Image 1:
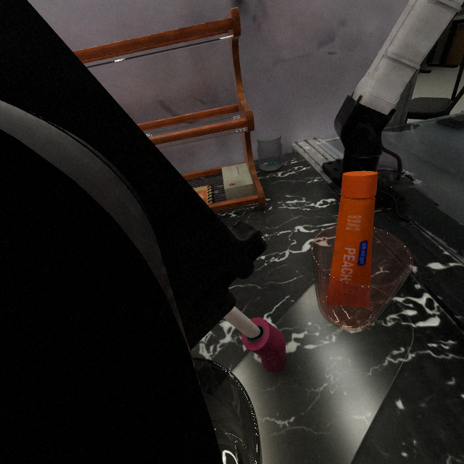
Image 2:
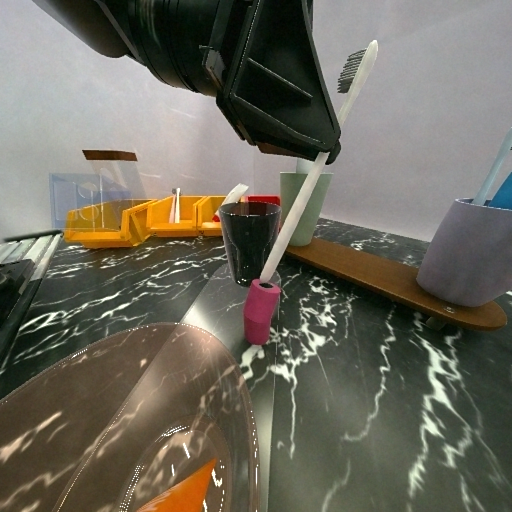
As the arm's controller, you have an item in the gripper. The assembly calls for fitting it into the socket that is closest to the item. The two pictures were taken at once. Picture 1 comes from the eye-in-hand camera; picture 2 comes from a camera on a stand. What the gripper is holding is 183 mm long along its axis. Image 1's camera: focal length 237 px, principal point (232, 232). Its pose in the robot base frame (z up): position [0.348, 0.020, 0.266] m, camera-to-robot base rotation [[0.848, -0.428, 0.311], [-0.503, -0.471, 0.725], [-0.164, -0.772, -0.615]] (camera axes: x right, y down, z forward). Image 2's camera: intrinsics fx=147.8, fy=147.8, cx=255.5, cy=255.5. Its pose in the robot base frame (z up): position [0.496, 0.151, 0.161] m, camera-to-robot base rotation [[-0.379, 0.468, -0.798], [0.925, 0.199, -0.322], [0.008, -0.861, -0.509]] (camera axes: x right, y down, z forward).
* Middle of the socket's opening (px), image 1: (255, 333)
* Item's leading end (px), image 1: (256, 335)
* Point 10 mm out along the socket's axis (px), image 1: (249, 329)
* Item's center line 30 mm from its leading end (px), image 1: (236, 318)
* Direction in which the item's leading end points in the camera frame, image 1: [0.58, 0.66, 0.47]
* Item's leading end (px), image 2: (263, 282)
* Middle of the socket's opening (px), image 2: (266, 285)
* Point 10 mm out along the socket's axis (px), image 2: (269, 276)
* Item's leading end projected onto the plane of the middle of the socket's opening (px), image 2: (262, 284)
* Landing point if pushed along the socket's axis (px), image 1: (257, 336)
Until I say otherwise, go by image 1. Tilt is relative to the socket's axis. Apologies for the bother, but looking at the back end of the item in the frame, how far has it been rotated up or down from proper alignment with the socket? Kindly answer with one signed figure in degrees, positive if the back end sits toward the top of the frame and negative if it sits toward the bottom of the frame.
+6°
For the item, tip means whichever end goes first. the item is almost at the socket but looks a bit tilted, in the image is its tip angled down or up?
its tip is angled down.
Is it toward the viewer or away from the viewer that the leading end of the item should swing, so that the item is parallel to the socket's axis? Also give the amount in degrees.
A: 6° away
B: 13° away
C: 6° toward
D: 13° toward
A
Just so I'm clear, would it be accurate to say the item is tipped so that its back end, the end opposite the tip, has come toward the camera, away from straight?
No
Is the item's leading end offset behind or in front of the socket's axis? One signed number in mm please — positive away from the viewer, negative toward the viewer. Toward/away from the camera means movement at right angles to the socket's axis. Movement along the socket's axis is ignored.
-3.9
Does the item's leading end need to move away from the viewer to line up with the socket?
Yes
